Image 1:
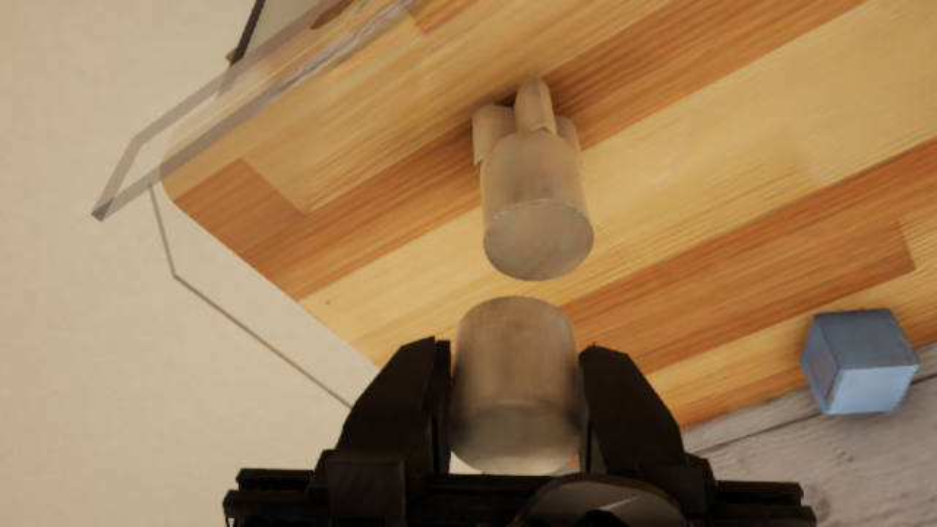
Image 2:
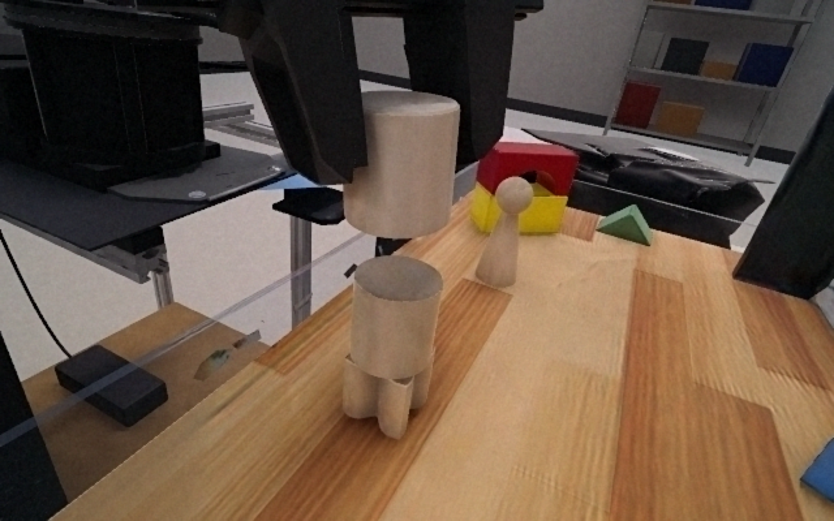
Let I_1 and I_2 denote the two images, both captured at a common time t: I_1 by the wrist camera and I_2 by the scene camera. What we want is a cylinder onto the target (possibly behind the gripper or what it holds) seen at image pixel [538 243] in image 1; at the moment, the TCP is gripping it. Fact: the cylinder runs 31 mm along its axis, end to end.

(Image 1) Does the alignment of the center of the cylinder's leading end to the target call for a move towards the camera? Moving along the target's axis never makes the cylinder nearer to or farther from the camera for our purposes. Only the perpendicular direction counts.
Yes
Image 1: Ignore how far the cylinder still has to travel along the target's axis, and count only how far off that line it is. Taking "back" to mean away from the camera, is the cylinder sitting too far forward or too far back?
too far back
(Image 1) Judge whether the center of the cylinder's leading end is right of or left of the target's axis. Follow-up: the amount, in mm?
8 mm left
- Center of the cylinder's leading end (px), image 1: (515, 335)
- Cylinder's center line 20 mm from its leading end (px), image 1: (514, 402)
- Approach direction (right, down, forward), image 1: [-0.02, -0.70, 0.72]
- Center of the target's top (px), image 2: (399, 276)
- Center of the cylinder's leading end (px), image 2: (397, 216)
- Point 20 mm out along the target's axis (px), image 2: (405, 219)
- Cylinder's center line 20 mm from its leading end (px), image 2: (399, 143)
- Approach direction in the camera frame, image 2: [-0.12, 0.87, 0.47]
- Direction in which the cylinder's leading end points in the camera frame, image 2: [-0.04, 0.87, 0.49]
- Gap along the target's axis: 25 mm
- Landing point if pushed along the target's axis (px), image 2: (389, 292)
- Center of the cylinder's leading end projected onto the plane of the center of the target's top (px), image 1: (509, 263)
